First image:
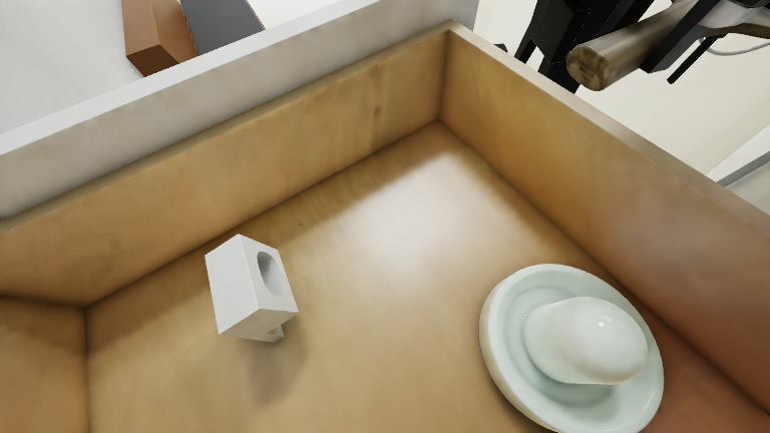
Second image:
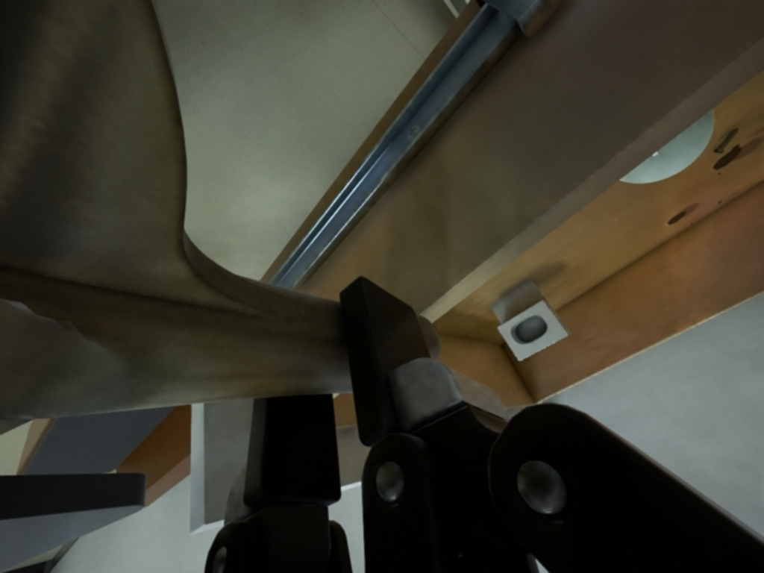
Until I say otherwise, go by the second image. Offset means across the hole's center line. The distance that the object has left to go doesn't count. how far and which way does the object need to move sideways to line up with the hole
3 mm right
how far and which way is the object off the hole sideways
3 mm left
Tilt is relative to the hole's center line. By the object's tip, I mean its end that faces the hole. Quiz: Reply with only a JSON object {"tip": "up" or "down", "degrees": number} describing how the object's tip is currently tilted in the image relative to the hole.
{"tip": "down", "degrees": 8}
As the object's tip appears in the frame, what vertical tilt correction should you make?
Tip tilted up
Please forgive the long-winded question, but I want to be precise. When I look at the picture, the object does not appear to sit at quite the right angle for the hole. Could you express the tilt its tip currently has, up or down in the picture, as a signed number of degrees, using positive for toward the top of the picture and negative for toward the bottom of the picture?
-8°
